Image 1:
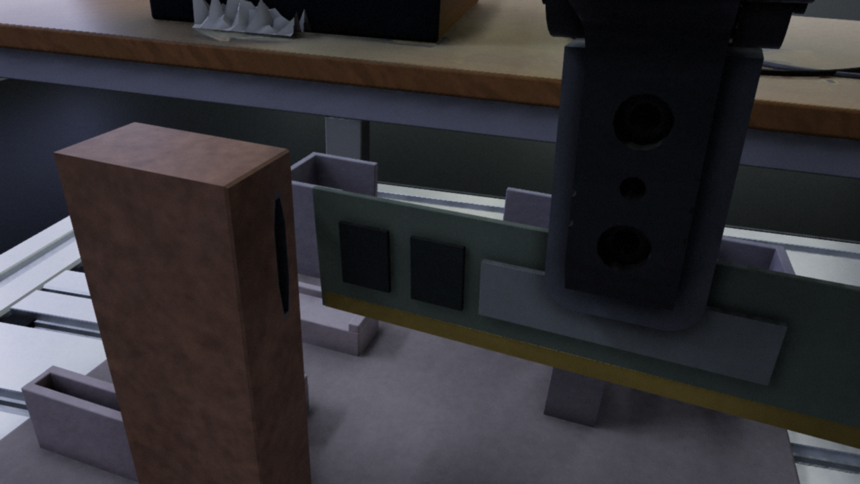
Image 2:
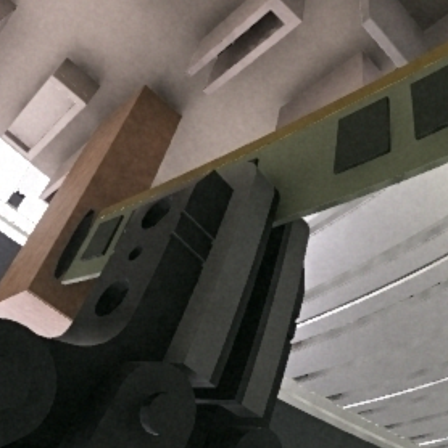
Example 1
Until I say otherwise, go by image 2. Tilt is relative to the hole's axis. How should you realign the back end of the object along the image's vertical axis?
Tilt it up
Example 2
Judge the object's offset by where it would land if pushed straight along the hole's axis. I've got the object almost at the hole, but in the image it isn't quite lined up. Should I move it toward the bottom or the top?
top
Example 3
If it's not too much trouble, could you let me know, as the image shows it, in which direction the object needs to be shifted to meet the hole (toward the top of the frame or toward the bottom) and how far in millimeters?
Toward the top of the frame, 2 mm
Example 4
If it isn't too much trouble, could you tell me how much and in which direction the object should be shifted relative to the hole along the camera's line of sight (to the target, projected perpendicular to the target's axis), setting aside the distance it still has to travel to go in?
4 mm away from the camera
